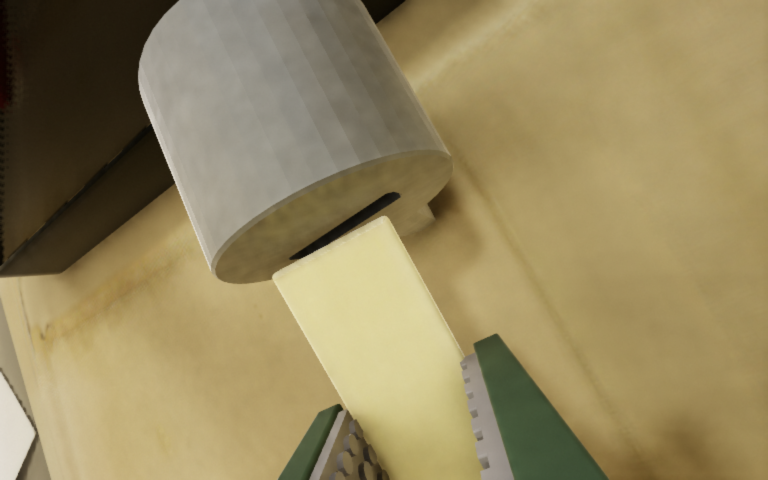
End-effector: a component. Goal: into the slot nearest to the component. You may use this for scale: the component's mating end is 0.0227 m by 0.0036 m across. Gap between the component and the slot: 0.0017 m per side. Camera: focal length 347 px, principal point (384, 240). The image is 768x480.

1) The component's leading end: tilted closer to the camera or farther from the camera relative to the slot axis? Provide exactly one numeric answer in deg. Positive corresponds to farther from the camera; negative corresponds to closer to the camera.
-15
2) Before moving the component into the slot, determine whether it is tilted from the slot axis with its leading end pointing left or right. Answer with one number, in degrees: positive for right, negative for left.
-3
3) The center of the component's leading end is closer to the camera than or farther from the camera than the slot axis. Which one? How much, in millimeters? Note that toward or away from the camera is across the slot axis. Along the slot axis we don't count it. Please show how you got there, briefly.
Leading end at (327, 244), slot at (343, 228)
Gap along the axis ≈ 3.3 mm
Pushed straight in, it lands at (319, 227)
Its miss has a component of 11.1 px closer to the camera
Scale that way ≈ 1.49 px/mm
Offset = 11.1 / 1.49 = 7.4 mm
Final answer: closer, 7.4 mm
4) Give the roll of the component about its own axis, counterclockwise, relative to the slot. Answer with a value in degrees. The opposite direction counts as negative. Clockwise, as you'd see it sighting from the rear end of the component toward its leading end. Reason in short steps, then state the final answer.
Across its leading end, its midline runs from (272, 273) to (385, 213)
Matched to the slot, that would run from (280, 269) to (381, 215)
So it's rolled about 14° clockwise
Final answer: -14
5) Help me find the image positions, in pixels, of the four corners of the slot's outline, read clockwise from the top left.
(285, 260), (390, 190), (404, 194), (306, 258)
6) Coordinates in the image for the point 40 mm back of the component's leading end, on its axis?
(436, 439)
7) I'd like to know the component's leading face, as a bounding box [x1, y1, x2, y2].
[268, 212, 386, 276]
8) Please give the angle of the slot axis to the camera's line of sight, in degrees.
75°
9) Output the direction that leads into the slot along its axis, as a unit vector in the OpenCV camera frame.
[-0.45, -0.88, 0.18]
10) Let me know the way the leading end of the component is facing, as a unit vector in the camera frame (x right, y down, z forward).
[-0.48, -0.88, -0.08]
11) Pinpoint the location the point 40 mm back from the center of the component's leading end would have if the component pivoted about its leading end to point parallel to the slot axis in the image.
(438, 479)
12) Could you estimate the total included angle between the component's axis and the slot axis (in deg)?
15°
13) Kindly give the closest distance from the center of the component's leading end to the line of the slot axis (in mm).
8.4 mm
